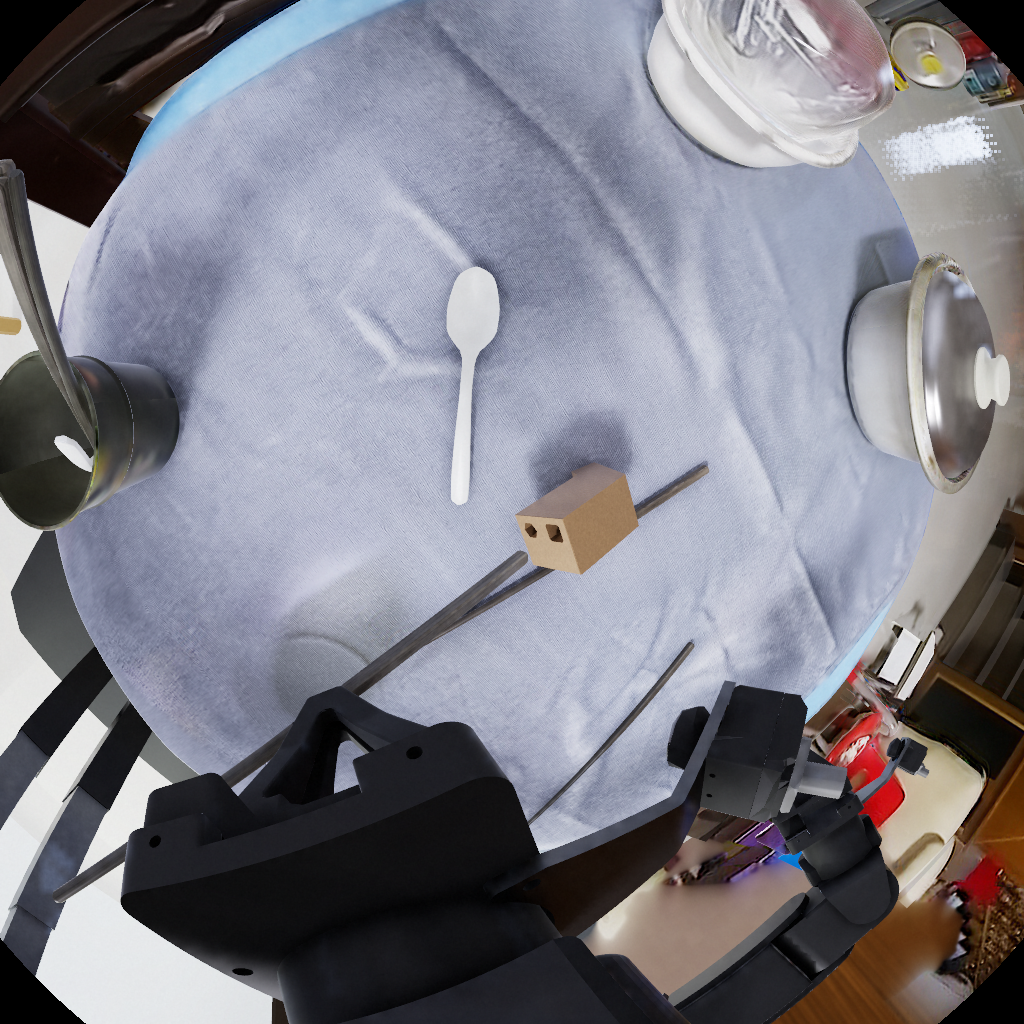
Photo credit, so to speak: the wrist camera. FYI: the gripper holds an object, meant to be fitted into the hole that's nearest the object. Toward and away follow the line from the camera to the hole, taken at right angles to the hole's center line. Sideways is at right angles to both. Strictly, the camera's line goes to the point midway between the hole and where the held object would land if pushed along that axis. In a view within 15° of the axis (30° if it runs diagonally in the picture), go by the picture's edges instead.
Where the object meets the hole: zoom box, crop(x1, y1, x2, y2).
crop(460, 460, 590, 590)
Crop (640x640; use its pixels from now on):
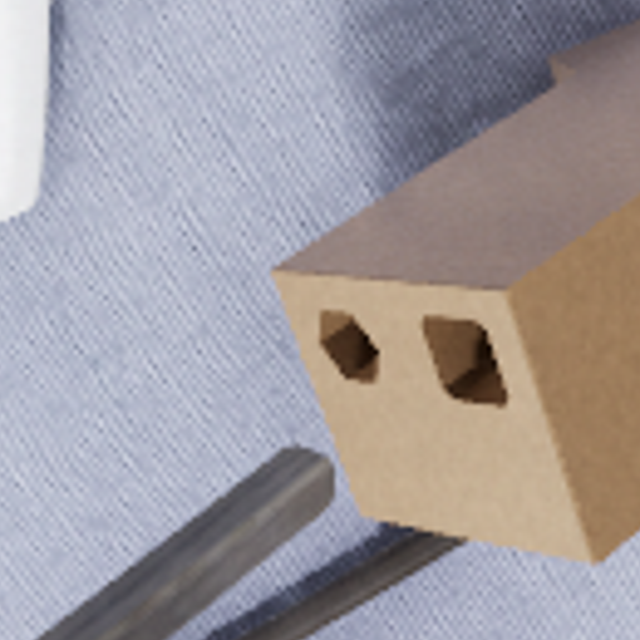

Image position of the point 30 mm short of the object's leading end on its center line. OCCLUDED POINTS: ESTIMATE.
[129, 617]

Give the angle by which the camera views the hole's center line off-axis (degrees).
55°

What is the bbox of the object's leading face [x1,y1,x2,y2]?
[293, 437, 341, 499]

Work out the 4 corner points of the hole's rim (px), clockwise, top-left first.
[416, 314], [483, 321], [513, 408], [445, 399]

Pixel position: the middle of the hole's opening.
[464, 361]

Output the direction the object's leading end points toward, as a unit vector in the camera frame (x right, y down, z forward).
[0.59, -0.40, 0.70]

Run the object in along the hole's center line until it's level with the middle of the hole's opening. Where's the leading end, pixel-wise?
[494, 341]

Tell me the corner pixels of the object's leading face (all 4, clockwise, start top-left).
[293, 437], [339, 452], [341, 499], [296, 483]

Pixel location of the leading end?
[317, 468]

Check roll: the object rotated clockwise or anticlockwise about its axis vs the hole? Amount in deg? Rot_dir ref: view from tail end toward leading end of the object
Can't tell exactly from this view: somewhere between 44° clockwise and 8° clockwise. A closer look or another angle would help.

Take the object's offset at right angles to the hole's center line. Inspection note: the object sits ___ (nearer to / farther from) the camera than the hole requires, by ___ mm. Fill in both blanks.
Nearer to, 6.6 mm

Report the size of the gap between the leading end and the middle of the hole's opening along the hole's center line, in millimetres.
26.9 mm

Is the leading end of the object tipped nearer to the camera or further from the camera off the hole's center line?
Further

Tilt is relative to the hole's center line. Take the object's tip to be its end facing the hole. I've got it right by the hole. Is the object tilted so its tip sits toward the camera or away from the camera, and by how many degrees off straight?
Tip away from the camera, 12°
